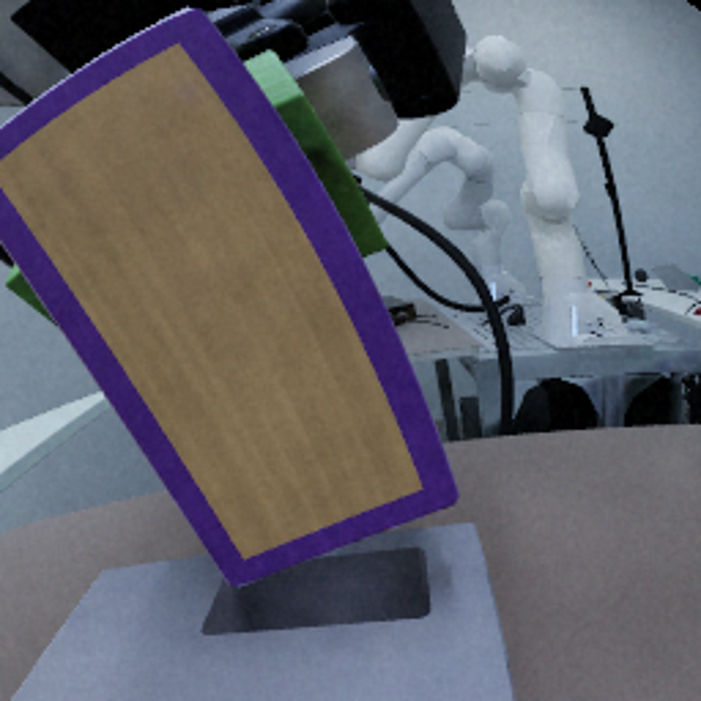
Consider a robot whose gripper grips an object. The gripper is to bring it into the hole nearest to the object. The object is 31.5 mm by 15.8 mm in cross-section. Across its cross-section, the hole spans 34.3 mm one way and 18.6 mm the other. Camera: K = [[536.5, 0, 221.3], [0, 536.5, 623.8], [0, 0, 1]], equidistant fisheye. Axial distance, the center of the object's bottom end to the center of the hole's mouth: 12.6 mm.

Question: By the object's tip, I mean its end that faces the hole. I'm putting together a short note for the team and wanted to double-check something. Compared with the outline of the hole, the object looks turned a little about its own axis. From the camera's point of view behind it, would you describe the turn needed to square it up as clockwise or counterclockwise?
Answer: Clockwise
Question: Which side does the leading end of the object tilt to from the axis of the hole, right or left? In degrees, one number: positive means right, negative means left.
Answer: 11.9
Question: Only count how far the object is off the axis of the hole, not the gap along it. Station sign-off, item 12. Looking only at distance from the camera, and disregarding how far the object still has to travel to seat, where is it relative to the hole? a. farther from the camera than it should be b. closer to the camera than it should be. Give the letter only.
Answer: b
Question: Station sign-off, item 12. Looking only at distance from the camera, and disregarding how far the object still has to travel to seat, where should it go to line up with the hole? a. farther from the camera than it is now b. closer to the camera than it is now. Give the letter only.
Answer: a
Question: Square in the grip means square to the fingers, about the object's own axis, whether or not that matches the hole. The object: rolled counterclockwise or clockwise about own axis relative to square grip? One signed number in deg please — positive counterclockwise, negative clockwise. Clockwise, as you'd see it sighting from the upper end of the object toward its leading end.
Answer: 9.0
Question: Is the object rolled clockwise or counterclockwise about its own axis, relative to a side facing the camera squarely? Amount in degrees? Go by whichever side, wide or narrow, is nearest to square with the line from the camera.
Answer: Clockwise, 8.0°
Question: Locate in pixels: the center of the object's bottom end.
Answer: [339, 521]
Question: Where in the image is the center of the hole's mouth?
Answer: [316, 589]
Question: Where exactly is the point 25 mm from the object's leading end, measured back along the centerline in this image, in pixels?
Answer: [252, 353]
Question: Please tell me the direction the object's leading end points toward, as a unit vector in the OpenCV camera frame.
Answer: [0.49, 0.71, 0.51]
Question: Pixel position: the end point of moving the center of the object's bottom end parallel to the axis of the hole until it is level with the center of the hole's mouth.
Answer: [355, 596]
